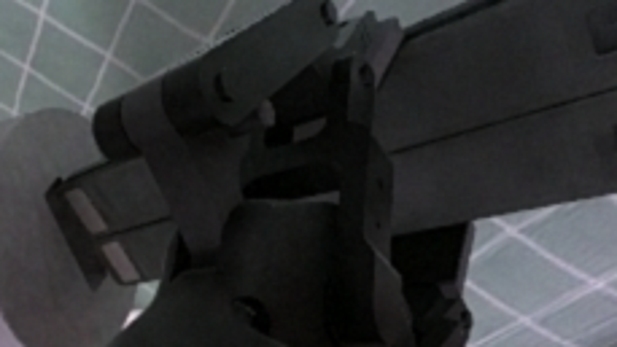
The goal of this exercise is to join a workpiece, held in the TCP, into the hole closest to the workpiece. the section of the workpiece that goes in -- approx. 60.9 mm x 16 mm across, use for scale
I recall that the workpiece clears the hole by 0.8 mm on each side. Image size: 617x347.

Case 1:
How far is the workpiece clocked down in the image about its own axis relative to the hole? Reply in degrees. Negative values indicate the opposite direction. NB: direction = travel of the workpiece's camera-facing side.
-1
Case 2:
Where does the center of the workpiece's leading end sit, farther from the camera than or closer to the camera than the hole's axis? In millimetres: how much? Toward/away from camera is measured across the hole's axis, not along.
Hard to tell from this view: probably between 3.0 mm closer and 7.0 mm farther. I'd look again from closer, or from another side.
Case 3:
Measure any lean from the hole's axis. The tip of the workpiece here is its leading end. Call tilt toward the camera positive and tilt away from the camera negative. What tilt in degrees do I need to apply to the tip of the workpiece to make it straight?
+9°
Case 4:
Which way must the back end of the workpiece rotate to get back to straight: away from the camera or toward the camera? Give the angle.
Away from the camera, 9°
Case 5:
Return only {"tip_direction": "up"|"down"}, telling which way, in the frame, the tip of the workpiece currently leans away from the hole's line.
{"tip_direction": "down"}
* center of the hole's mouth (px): [77, 237]
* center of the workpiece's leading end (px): [93, 232]
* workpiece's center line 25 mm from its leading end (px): [131, 221]
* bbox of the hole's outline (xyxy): [42, 174, 107, 295]
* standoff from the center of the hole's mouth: 10.5 mm
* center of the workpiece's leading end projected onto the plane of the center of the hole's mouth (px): [76, 234]
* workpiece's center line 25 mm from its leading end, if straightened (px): [137, 228]
